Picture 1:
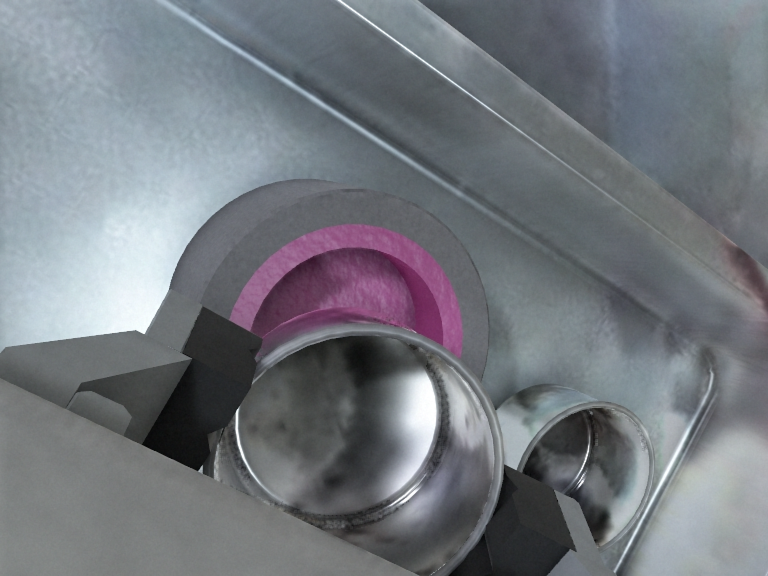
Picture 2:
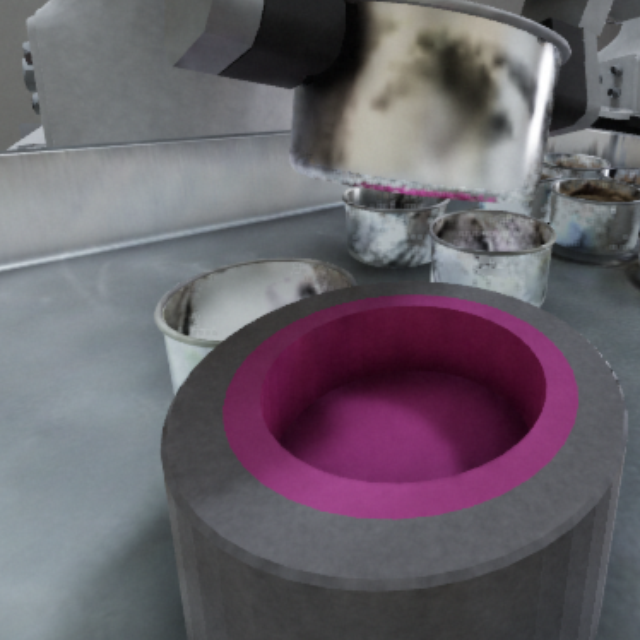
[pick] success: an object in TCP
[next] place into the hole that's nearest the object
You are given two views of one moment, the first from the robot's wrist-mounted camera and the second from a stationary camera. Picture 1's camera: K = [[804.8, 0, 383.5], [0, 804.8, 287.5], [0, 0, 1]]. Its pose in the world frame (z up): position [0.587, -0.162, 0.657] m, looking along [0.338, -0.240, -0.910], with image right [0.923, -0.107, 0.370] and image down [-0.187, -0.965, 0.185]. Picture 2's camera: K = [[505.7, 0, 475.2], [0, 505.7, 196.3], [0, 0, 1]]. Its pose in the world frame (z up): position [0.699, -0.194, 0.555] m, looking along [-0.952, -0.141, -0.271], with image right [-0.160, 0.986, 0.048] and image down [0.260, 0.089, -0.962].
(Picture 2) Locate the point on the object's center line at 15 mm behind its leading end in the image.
(427, 92)
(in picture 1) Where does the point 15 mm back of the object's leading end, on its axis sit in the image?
(350, 450)
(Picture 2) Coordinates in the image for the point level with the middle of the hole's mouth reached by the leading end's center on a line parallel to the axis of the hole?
(413, 331)
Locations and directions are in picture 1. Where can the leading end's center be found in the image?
(339, 418)
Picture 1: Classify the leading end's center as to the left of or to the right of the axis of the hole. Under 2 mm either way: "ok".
left
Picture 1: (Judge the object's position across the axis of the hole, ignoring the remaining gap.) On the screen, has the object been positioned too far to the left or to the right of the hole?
It has been positioned too far to the left.
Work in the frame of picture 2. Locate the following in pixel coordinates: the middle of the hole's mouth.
(408, 371)
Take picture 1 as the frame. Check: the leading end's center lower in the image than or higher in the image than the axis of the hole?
lower
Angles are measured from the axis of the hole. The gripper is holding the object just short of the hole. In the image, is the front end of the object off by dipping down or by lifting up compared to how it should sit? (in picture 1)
down
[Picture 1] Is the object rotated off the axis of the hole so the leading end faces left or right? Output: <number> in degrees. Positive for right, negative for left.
12
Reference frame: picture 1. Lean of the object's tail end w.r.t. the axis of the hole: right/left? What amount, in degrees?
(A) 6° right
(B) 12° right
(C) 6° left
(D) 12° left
D
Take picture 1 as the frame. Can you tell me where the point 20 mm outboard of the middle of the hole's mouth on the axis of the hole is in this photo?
(386, 378)
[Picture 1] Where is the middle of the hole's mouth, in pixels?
(349, 350)
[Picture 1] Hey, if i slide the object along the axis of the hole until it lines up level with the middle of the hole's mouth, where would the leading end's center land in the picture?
(297, 374)
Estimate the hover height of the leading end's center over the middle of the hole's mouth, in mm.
26.4
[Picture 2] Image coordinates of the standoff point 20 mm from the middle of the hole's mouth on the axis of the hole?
(410, 249)
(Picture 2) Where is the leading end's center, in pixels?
(416, 185)
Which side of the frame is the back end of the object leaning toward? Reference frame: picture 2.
Right
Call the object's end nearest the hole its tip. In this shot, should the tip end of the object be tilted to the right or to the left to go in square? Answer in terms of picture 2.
It should be tilted to the right.
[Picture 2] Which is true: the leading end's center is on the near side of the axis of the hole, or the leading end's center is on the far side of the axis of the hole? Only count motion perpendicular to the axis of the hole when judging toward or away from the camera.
far side
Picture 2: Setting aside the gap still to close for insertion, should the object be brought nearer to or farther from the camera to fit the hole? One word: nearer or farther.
nearer
